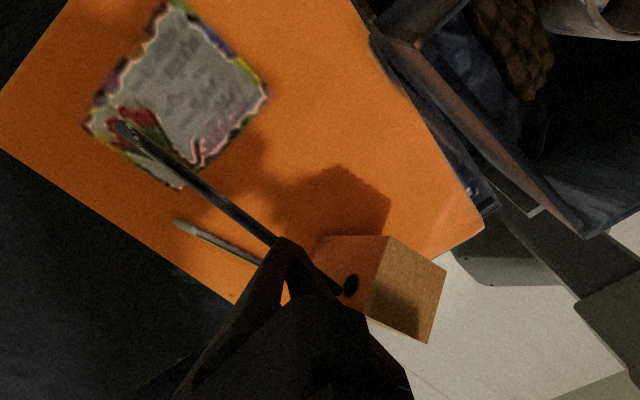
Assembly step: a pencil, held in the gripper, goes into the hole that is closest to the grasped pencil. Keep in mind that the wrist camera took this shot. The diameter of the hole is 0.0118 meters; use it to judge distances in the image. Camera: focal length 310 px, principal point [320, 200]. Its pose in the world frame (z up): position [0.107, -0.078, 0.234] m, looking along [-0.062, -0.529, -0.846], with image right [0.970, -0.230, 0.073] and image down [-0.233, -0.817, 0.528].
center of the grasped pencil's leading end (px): [340, 293]
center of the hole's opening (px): [350, 285]
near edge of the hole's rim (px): [356, 288]
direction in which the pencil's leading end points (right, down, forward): [0.77, 0.62, 0.15]
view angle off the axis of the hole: 56 degrees
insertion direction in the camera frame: [0.79, 0.49, 0.37]
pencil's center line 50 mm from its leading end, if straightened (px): [257, 252]
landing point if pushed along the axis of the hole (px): [347, 296]
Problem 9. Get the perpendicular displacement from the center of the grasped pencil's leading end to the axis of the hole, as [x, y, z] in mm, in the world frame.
[2.8, 2.3, -4.8]
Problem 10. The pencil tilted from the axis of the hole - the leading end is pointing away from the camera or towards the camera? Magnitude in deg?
towards, 11 degrees
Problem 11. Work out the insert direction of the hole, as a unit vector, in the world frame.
[0.63, -0.78, 0.00]
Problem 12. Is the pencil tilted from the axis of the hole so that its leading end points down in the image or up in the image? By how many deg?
down, 10 degrees
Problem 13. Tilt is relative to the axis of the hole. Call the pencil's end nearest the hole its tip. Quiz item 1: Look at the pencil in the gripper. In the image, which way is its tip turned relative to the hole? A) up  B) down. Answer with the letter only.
B
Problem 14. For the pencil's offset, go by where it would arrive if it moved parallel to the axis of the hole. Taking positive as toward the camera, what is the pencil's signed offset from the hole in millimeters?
+1.6 mm
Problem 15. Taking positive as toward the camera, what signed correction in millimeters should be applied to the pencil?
-1.6 mm
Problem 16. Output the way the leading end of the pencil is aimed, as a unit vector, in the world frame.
[0.59, -0.76, 0.26]
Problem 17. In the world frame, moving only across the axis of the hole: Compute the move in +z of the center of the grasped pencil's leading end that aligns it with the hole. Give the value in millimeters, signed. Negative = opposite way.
-4.8
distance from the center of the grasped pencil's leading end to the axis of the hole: 6.1 mm
